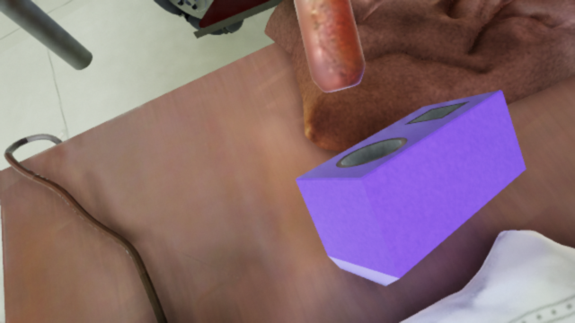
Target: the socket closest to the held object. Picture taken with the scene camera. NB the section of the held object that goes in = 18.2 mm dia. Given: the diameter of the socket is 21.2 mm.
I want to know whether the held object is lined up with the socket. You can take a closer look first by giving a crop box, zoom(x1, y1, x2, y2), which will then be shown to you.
zoom(210, 0, 460, 250)
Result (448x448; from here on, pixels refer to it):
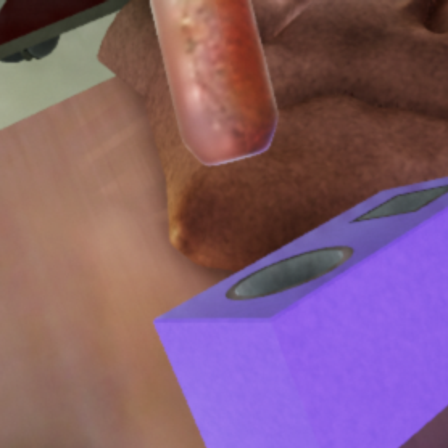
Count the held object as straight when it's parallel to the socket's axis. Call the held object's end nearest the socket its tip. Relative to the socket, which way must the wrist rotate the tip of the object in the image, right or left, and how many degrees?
Right, 8 degrees
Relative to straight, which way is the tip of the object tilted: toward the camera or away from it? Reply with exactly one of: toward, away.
toward
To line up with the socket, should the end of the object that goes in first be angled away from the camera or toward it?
away
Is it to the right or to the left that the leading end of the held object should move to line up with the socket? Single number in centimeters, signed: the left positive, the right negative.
-0.13
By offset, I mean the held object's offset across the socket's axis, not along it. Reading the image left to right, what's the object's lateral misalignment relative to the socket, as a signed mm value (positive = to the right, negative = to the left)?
-1.3 mm
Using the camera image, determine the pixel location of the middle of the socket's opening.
(287, 272)
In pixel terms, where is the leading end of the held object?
(237, 159)
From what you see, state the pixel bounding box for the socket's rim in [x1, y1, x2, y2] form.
[234, 249, 343, 295]
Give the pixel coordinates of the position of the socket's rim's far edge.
(283, 261)
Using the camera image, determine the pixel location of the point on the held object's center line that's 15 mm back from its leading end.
(218, 79)
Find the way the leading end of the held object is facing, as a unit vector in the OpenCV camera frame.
[0.24, 0.96, 0.10]
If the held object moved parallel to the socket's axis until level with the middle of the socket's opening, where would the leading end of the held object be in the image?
(280, 273)
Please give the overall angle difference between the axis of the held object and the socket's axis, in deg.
9
